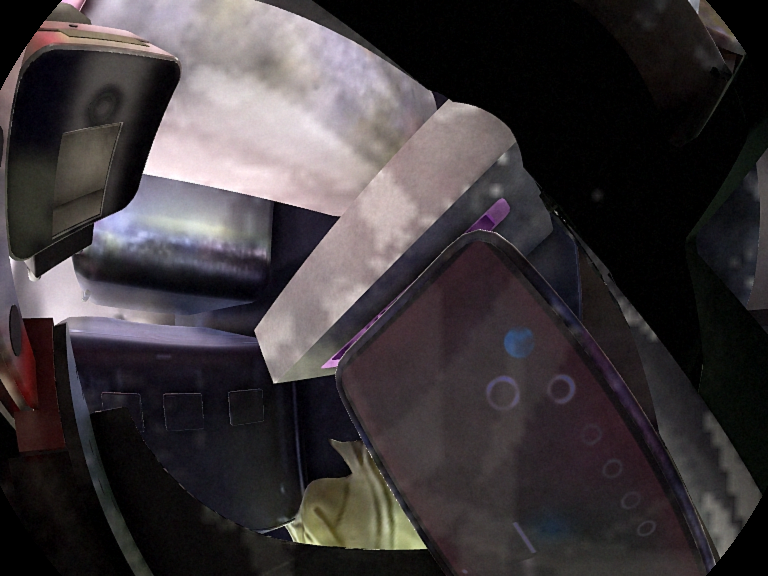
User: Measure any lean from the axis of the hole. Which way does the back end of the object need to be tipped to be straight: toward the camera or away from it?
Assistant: The back end needs to be tipped away from the camera.

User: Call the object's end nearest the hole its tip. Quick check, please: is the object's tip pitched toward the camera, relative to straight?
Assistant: No

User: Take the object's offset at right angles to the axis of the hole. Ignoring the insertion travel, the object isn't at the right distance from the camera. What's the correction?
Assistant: Move it farther from the camera.

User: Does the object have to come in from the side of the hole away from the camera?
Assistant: No

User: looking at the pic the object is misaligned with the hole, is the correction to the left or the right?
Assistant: to the right
